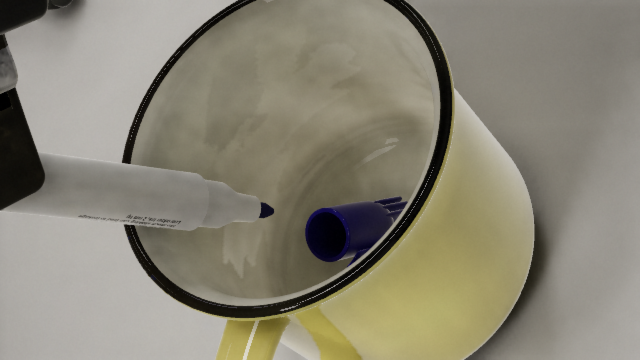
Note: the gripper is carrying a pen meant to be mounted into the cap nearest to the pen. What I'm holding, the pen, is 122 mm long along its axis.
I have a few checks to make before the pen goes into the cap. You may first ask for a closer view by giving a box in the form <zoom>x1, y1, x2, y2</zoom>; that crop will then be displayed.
<zoom>120, 30, 350, 260</zoom>
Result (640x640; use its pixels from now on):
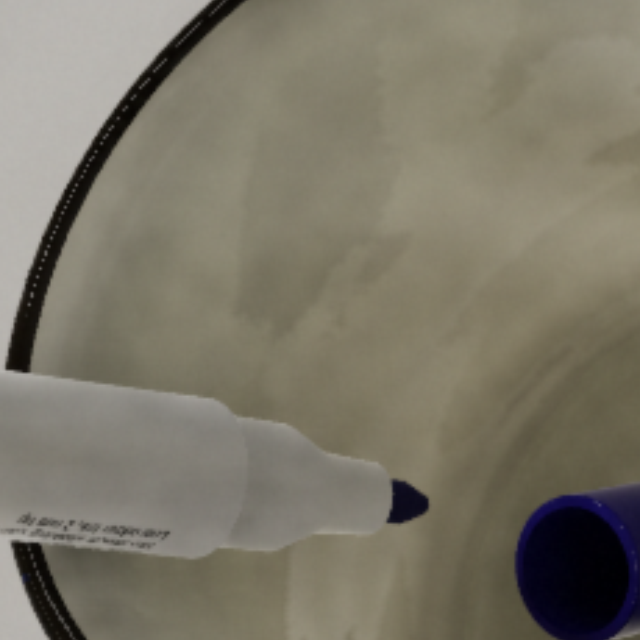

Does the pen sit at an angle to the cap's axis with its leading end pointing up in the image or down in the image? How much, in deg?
Down, 13°

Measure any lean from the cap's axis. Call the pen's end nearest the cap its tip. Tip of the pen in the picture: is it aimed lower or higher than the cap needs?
lower

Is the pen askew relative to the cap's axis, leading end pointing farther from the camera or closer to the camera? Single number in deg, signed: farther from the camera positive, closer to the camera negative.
-10

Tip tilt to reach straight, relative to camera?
10° away from the camera.

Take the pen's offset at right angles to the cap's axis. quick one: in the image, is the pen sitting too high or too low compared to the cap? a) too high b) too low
a

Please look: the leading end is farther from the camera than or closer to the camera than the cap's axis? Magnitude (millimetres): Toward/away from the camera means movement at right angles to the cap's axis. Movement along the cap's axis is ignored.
Farther, 7 mm
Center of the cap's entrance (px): [575, 570]
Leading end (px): [426, 505]
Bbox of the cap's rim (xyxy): [523, 506, 629, 634]
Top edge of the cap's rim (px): [562, 507]
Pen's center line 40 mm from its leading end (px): [97, 465]
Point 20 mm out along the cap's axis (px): [458, 597]
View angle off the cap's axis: 36°
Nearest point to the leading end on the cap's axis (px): [499, 588]
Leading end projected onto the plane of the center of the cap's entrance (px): [503, 490]
